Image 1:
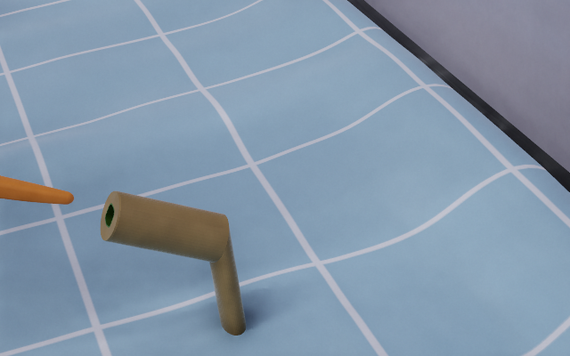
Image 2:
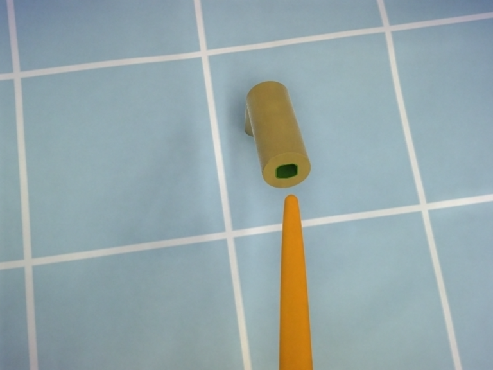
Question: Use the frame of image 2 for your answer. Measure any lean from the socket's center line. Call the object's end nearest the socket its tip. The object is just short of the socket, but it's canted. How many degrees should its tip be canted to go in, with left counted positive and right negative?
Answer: +10.8°
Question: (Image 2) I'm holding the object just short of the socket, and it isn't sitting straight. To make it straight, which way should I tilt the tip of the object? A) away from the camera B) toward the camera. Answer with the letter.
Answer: A
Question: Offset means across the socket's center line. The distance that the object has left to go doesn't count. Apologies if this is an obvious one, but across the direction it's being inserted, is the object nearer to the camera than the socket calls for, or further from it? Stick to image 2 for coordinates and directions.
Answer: nearer
